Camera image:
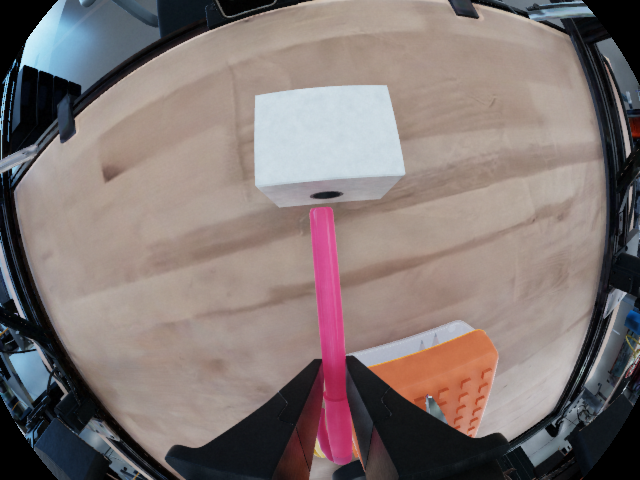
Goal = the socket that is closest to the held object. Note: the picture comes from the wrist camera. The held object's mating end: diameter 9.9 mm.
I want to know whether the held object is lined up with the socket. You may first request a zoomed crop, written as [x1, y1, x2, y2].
[210, 140, 360, 290]
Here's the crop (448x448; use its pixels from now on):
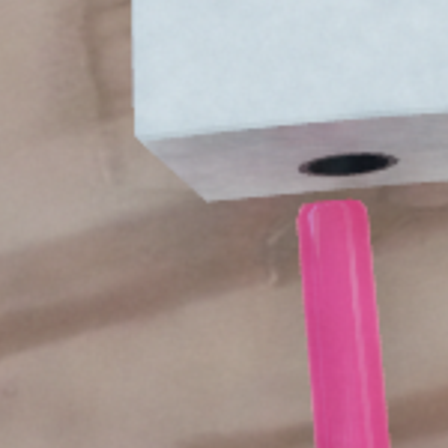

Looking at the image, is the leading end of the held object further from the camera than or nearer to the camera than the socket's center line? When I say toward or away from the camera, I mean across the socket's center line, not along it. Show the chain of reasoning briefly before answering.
Leading end at (331, 203), socket at (348, 165)
Gap along the axis ≈ 6.5 mm
Pushed straight in, it lands at (327, 157)
Its miss has a component of 10.1 px nearer to the camera
Scale that way ≈ 1.64 px/mm
Offset = 10.1 / 1.64 = 6.2 mm
Answer: nearer

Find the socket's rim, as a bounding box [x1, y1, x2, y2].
[306, 154, 389, 174]

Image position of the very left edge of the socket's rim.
(306, 169)

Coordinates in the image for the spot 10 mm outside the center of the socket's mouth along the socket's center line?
(354, 233)

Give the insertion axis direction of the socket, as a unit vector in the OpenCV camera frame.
[-0.08, -1.00, 0.05]

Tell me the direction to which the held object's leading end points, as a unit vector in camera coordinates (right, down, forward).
[-0.09, -1.00, -0.02]

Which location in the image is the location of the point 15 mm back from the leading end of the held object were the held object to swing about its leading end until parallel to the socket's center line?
(340, 315)
